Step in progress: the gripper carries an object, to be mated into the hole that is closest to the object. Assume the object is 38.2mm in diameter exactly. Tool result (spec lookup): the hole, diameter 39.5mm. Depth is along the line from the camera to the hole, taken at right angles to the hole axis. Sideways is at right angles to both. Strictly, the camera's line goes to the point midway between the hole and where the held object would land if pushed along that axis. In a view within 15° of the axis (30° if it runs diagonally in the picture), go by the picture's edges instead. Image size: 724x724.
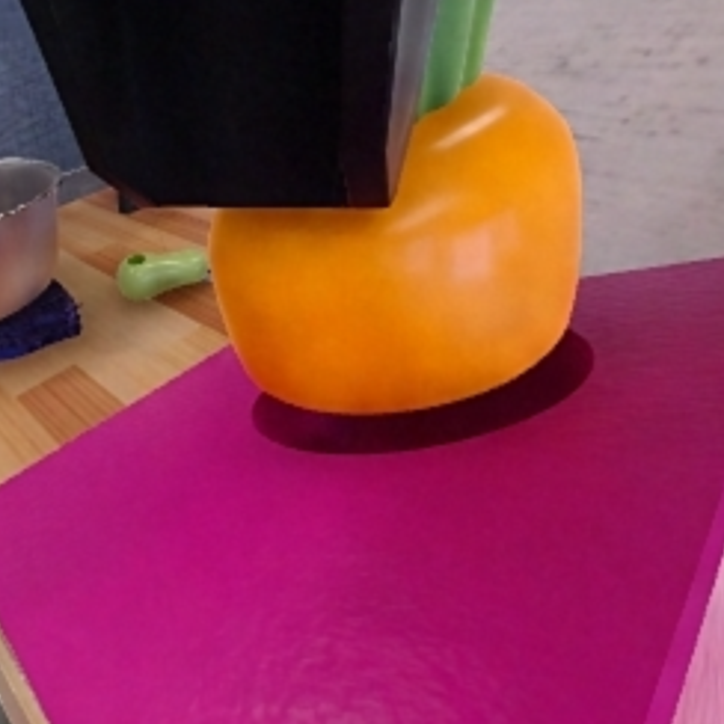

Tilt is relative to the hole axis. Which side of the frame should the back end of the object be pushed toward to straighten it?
Left

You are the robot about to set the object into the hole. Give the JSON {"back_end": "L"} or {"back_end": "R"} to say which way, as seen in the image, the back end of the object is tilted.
{"back_end": "R"}

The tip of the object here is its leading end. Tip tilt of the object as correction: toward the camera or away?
As correction, the tip should be tilted 14° toward the camera.
